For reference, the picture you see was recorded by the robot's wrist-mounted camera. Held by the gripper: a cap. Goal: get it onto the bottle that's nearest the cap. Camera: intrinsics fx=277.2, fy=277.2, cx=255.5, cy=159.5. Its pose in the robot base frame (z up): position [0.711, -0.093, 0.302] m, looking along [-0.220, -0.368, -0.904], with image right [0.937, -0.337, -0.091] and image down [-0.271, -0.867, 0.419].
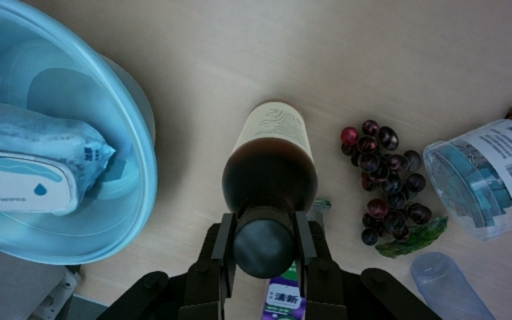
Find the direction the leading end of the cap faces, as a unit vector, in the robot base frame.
[-0.13, -0.25, -0.96]
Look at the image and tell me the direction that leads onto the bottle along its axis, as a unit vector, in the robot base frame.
[0.00, 0.00, -1.00]
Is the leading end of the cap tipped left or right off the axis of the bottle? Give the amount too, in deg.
left, 1°
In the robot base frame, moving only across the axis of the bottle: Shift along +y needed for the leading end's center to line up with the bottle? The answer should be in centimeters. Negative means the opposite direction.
0.02
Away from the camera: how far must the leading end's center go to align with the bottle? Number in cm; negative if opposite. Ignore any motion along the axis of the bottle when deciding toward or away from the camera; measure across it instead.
-0.02
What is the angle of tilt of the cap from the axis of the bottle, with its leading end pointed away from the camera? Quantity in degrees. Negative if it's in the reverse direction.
16
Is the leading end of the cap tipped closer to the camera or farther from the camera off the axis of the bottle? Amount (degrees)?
farther, 16°
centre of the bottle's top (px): (266,218)
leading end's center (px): (264,234)
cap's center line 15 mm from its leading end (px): (264,247)
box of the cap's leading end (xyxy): [235, 205, 294, 261]
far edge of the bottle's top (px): (264,240)
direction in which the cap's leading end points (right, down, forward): [0.05, -0.15, 0.99]
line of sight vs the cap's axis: 24°
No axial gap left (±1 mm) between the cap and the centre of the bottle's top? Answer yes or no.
no
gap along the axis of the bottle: 1.35 cm
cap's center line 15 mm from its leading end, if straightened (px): (262,255)
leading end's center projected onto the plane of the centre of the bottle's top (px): (266,218)
